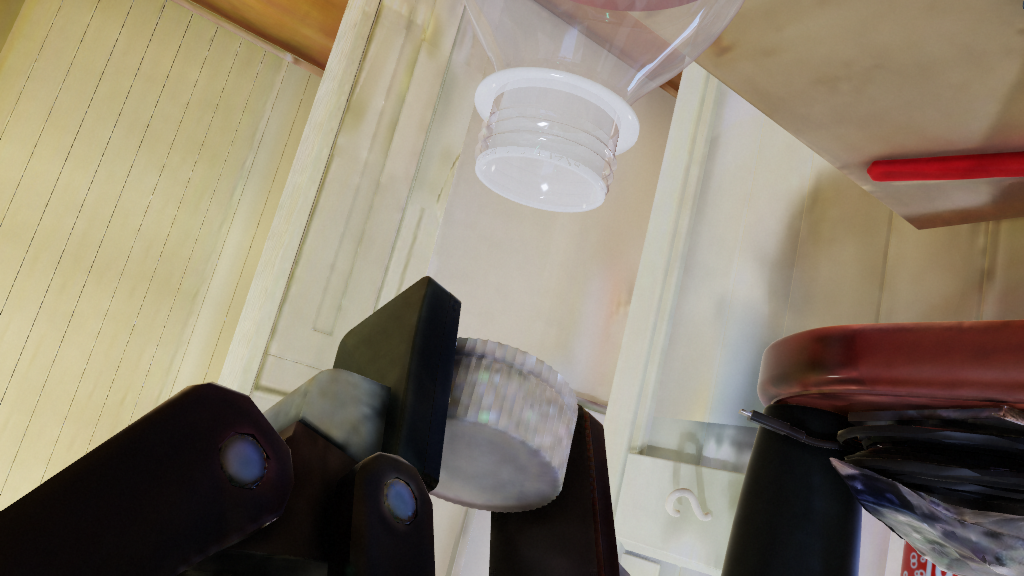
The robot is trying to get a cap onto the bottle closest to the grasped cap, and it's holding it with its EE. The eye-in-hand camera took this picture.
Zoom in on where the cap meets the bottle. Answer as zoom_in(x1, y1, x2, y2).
zoom_in(280, 30, 780, 530)
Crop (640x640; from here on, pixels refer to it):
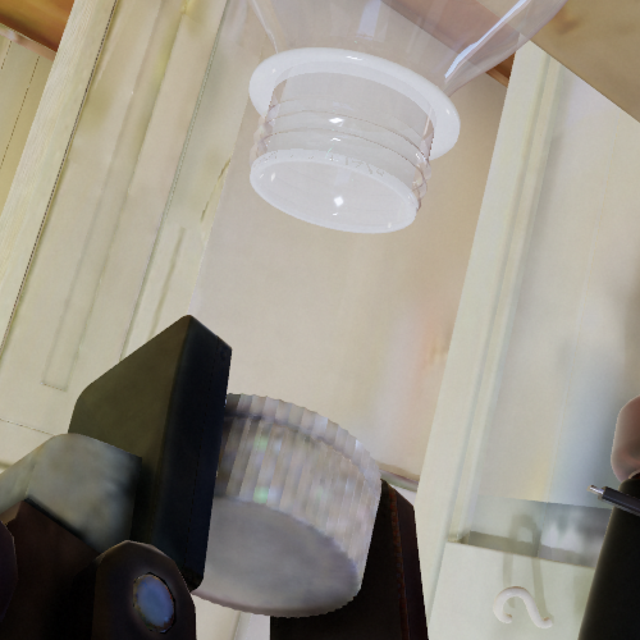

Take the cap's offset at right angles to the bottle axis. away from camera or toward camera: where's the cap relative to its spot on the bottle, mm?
toward camera, 3 mm

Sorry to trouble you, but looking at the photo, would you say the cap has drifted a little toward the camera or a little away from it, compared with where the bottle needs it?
toward

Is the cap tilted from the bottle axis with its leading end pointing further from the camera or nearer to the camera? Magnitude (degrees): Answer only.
further, 26 deg

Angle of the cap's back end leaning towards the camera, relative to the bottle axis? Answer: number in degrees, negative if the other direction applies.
26

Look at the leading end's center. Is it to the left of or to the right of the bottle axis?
right

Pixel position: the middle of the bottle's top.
[331, 198]

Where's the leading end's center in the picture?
[268, 463]

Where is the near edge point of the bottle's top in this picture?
[340, 163]

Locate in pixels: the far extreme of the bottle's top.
[324, 227]

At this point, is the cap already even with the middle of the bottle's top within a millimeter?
no

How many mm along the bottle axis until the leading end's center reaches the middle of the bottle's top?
40 mm

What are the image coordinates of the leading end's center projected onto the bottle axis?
[262, 464]

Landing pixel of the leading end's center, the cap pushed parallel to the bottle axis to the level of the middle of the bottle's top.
[338, 191]
